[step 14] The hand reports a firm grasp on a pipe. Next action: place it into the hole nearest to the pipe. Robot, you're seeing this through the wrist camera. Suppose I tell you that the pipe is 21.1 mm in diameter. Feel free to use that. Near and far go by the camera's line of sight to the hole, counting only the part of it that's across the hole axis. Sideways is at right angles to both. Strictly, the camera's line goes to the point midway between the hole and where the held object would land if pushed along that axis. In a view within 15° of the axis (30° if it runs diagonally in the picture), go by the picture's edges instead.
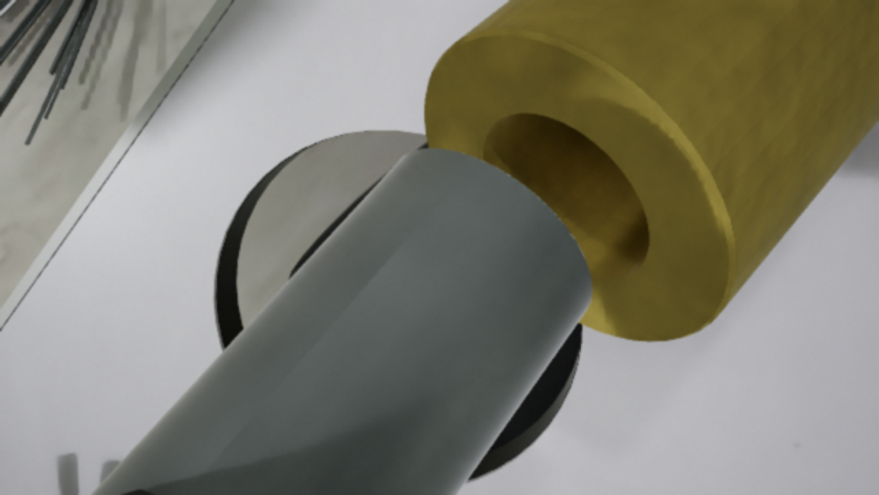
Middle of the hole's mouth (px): (561, 200)
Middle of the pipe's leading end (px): (489, 238)
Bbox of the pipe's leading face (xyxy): [393, 146, 593, 322]
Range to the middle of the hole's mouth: 10.5 cm
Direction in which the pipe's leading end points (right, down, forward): [0.57, -0.68, 0.46]
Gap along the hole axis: 17.0 mm
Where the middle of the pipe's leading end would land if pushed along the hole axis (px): (599, 134)
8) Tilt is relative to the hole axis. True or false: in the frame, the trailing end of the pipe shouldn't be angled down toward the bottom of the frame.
True
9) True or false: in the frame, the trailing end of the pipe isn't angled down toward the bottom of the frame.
False
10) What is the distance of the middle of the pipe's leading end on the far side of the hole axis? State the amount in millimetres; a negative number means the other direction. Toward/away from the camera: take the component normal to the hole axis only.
-12.2
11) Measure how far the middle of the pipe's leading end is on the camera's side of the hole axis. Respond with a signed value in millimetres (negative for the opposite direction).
12.2
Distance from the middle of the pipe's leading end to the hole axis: 12.4 mm
